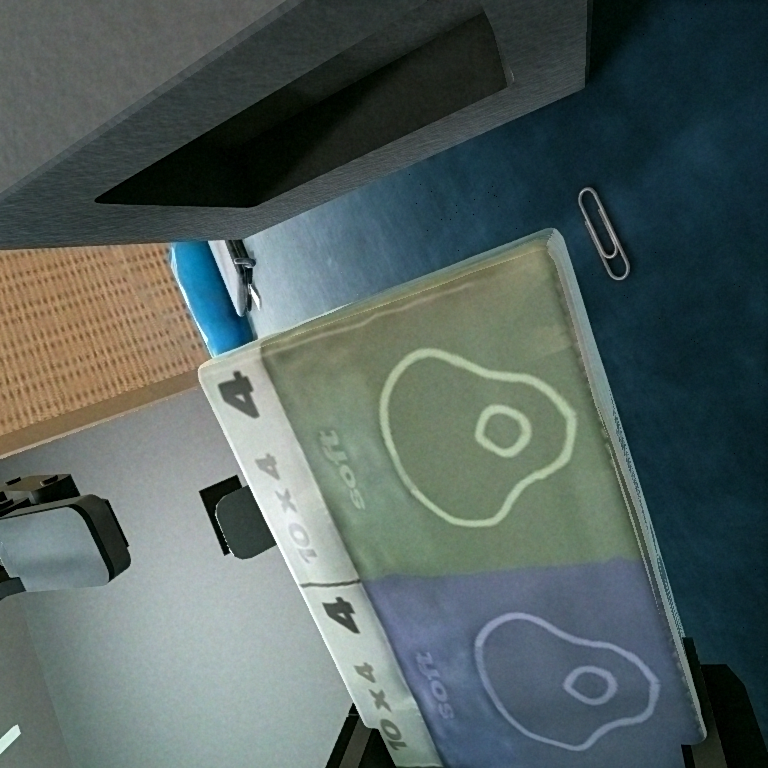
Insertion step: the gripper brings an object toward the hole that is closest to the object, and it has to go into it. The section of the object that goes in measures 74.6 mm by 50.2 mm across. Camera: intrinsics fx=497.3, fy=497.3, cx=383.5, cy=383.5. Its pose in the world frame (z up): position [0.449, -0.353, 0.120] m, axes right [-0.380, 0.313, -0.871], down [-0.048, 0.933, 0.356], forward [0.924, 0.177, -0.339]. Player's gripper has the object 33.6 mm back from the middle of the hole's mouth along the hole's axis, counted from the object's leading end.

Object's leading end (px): (382, 290)
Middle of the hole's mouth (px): (316, 138)
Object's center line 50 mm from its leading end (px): (457, 488)
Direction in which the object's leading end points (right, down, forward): [-0.36, -0.91, -0.21]
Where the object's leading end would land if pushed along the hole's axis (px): (331, 132)
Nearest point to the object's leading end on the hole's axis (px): (368, 294)
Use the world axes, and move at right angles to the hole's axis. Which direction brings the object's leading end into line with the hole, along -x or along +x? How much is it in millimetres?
+x, 1.5 mm
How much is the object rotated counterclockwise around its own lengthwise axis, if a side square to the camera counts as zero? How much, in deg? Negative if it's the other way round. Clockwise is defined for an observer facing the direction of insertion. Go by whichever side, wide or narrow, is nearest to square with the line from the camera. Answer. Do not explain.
22
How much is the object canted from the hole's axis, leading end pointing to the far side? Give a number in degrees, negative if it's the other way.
-2
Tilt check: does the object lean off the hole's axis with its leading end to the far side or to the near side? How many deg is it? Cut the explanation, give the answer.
Near side, 2°
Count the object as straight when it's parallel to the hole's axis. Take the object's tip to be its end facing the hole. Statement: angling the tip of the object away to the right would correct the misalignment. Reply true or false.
true
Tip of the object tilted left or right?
Left
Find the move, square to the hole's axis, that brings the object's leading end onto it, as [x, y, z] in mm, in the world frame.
[1.5, 0.0, 2.9]
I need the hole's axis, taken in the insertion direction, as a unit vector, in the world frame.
[0.00, -1.00, 0.00]
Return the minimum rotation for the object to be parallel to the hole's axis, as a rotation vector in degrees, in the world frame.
[4, 0, 1]
